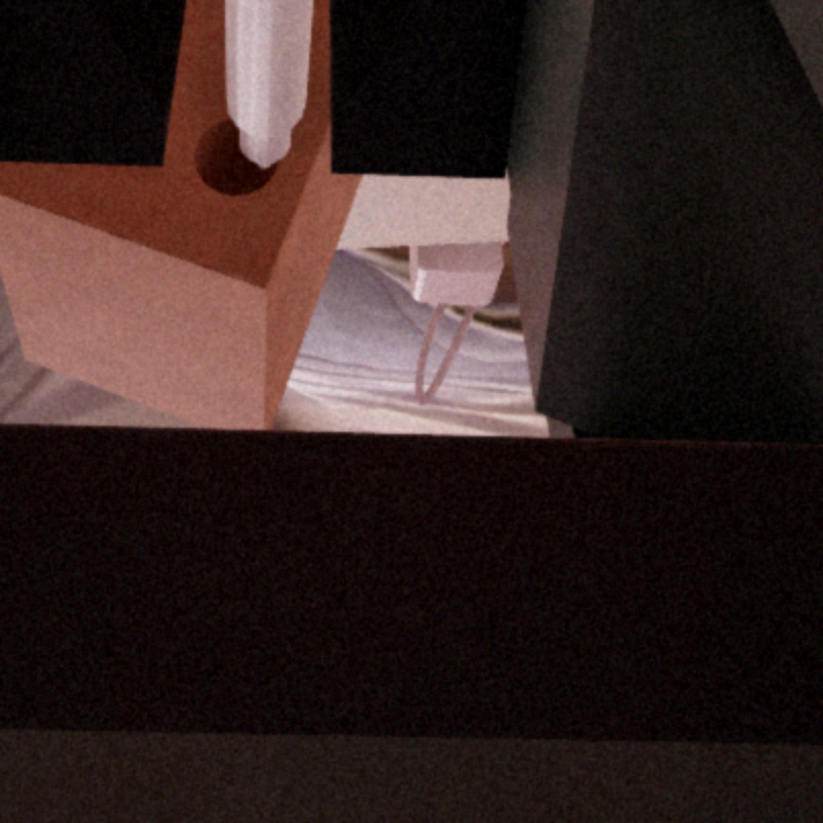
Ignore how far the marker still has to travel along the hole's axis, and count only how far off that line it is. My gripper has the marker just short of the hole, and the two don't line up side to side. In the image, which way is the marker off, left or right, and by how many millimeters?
Right, 3.2 mm
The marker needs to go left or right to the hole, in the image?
Left
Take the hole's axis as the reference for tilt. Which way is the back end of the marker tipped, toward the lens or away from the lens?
Toward the lens
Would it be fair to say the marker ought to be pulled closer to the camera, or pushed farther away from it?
pushed
